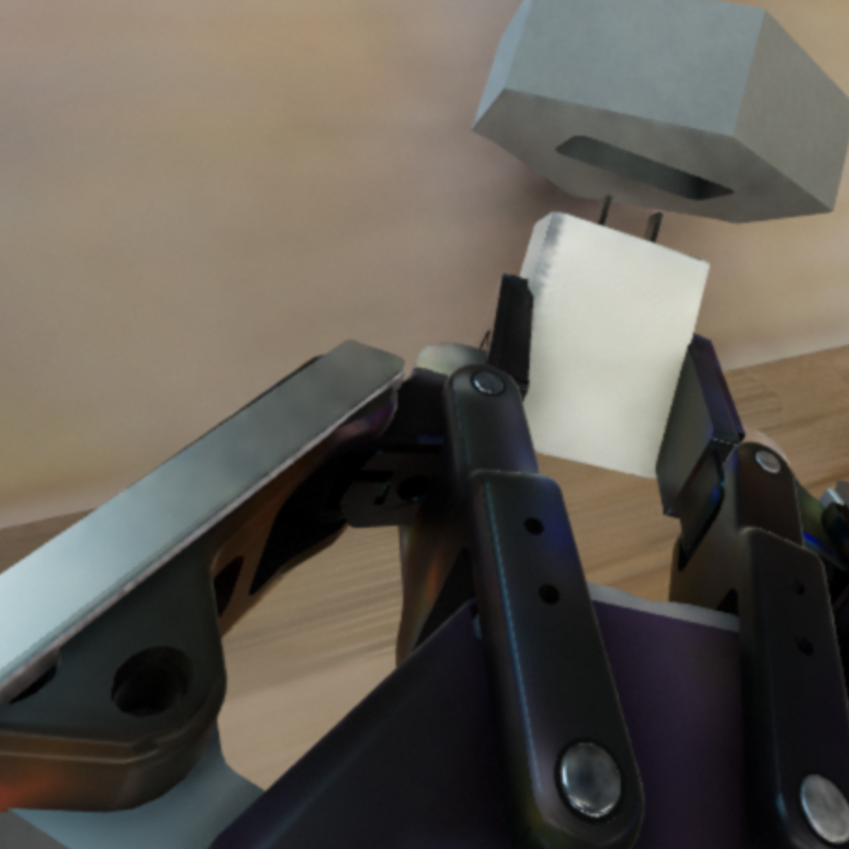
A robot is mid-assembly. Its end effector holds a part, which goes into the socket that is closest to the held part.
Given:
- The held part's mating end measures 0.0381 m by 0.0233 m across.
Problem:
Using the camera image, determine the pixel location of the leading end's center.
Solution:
[631, 205]
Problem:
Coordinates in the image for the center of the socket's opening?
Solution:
[642, 170]
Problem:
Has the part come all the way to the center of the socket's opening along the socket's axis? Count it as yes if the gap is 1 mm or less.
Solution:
no
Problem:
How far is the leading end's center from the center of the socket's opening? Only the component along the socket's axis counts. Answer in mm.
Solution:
8 mm
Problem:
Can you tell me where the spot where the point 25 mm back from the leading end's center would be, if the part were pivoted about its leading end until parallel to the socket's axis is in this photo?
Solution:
[602, 310]
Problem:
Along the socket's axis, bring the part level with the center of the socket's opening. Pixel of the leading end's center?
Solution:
[640, 173]
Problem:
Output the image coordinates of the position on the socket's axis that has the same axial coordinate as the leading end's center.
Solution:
[633, 203]
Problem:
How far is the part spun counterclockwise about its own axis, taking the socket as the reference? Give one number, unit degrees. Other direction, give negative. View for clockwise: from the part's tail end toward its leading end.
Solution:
2.3
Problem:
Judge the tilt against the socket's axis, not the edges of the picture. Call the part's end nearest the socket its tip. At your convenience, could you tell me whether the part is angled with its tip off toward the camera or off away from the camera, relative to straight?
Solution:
Away
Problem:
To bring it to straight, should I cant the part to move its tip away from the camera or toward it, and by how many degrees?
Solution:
Tip toward the camera, 3.2°
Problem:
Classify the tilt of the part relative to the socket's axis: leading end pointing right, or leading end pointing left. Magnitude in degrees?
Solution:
0.4° left
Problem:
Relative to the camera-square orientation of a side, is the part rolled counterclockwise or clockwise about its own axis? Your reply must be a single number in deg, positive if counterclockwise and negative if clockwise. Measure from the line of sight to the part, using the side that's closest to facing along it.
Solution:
-15.8
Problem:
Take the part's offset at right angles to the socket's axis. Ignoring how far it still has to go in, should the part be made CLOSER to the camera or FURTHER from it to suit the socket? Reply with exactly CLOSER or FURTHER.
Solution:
CLOSER
